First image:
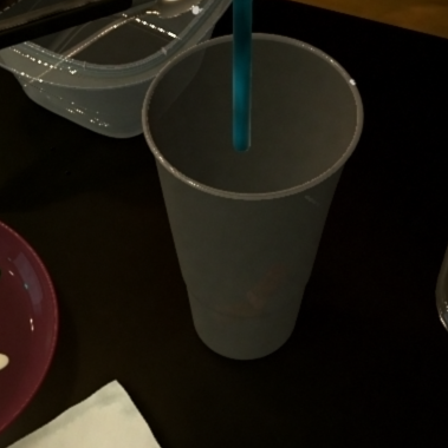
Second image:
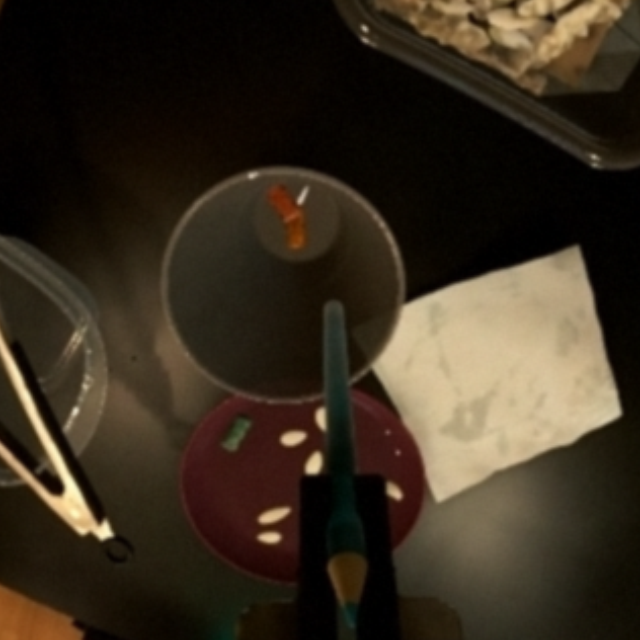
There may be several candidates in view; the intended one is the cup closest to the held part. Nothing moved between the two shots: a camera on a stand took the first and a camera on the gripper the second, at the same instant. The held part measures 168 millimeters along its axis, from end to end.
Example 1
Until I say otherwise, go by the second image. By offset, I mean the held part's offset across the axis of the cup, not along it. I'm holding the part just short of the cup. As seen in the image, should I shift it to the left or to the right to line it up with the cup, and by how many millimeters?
To the left, 21.1 mm

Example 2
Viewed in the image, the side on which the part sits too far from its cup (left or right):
Right

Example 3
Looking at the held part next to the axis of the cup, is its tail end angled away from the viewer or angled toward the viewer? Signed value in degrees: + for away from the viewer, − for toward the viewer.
1

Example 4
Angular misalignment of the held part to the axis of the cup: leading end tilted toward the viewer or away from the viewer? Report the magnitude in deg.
toward, 1 degree

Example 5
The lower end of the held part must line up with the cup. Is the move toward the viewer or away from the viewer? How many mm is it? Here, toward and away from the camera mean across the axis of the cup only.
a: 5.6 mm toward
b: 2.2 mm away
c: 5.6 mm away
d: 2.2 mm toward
a

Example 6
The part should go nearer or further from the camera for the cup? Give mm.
Nearer, 5.6 mm.
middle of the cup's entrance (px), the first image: [252, 110]
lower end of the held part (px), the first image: [241, 146]
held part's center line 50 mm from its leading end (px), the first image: [242, 64]
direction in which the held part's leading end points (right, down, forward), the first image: [0.07, 0.55, 0.83]
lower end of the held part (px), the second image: [333, 308]
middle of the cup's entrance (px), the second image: [281, 291]
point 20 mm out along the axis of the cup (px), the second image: [278, 306]
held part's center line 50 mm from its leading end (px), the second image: [335, 355]
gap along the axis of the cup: 0.4 mm
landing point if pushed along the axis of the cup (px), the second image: [333, 308]
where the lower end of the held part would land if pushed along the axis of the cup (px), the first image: [241, 147]
